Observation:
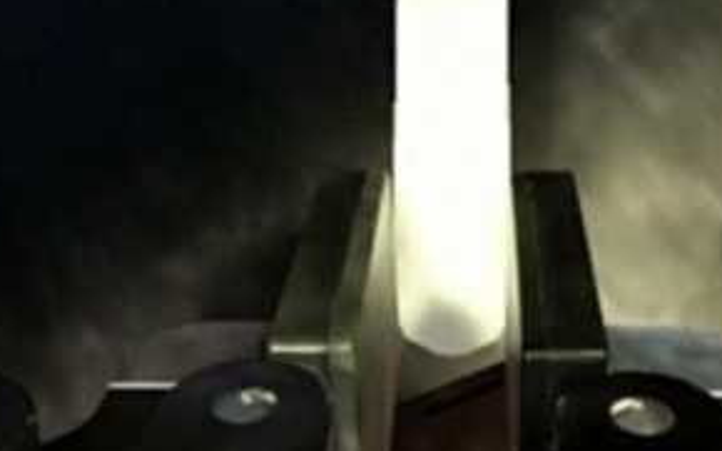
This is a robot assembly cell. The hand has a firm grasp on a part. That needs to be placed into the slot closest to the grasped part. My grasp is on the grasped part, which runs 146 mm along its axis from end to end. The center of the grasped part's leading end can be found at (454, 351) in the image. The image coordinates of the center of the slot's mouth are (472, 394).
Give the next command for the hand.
Tilt the part's back end 22 degrees left and 8 degrees farther from the camera, pivoting on its leading end. Then slide it straight in.
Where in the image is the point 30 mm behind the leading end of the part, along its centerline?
(446, 94)
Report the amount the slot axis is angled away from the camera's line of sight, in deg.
60 degrees
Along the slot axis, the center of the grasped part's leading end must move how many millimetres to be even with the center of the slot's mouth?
5.8 mm
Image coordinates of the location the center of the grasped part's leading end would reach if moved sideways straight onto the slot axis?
(450, 352)
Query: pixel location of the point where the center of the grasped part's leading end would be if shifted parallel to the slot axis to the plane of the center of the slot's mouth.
(476, 393)
